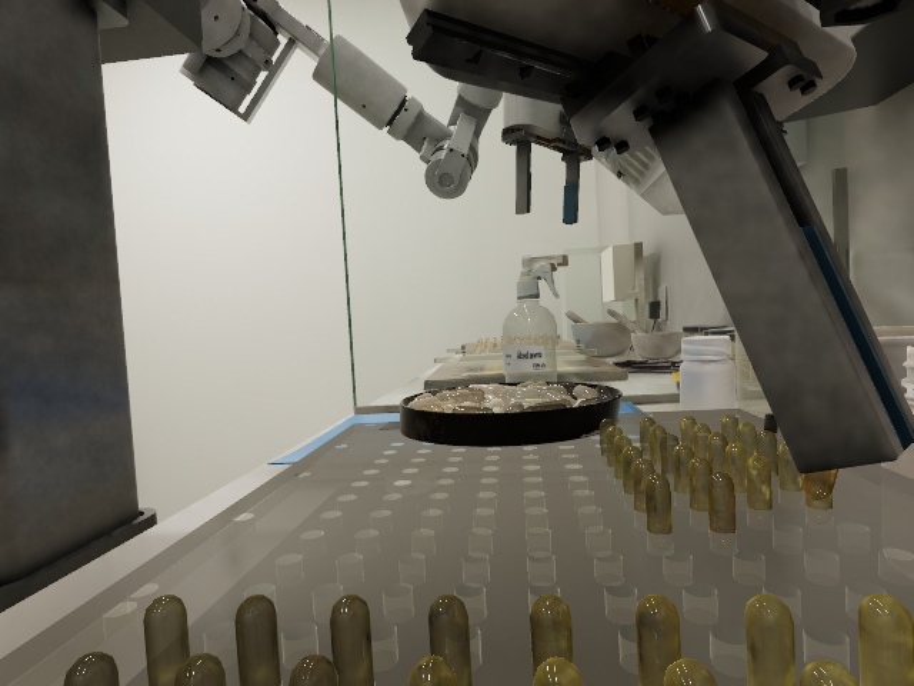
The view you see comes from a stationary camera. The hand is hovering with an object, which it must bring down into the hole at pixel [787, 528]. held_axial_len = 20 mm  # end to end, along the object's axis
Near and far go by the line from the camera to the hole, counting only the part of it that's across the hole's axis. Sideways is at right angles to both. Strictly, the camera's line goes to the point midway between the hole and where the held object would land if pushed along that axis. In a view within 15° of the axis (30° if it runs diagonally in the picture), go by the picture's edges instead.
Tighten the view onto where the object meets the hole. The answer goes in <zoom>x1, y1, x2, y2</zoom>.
<zoom>750, 440, 910, 600</zoom>
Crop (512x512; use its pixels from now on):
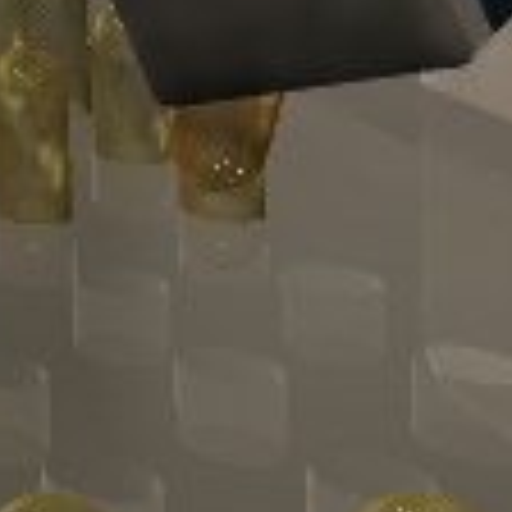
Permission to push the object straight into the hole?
No. Tilt the object's tail end 13° left and 6° to the far side, pivoting on its leading end. Move the object 6 mm left and 1 mm to the far side. Then slide it straight in.
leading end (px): (206, 186)
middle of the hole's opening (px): (119, 281)
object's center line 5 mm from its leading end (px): (222, 126)
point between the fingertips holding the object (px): (351, 38)
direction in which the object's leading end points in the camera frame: [-0.08, 0.97, 0.24]
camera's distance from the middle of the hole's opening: 16.6 cm
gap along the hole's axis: 8 mm
